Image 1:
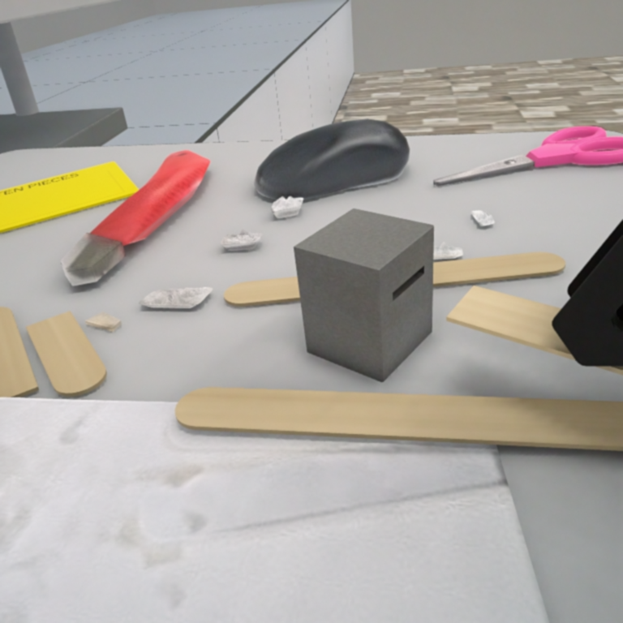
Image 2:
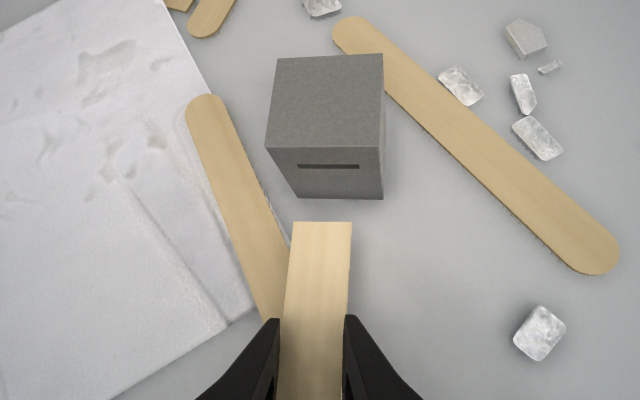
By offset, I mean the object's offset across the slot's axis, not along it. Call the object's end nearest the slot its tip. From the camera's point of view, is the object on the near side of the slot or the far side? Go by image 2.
The far side.
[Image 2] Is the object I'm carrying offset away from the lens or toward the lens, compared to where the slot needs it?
It's offset away from the lens.
